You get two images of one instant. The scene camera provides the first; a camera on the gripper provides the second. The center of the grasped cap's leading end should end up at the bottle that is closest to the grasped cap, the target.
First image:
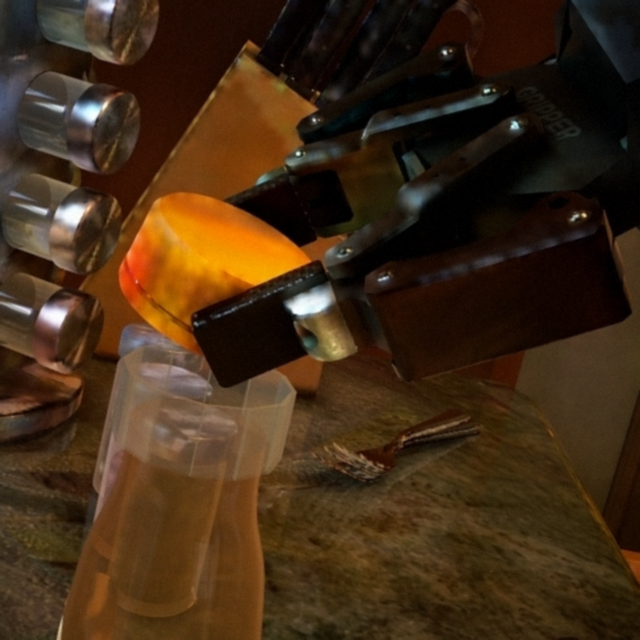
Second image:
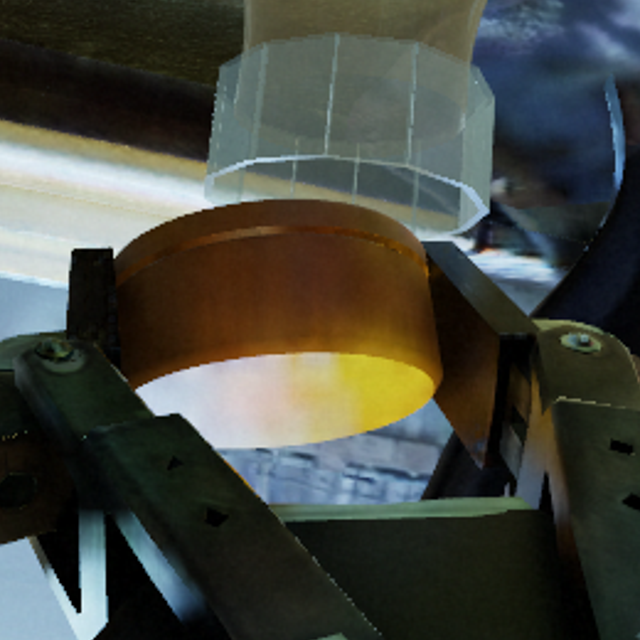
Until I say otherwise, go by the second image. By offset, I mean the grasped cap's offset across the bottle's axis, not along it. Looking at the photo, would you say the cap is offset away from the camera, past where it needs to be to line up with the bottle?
Yes
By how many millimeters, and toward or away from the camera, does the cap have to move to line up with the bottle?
1.0 mm toward the camera.
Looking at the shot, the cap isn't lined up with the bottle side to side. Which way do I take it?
Right
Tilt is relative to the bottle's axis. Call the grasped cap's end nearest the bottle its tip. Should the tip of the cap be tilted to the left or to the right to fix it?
The tip should be tilted to the right.
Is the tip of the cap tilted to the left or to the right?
The tip is tilted to the left.
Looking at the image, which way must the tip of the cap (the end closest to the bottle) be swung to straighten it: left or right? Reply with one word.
right
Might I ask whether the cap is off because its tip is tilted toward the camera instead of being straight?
No
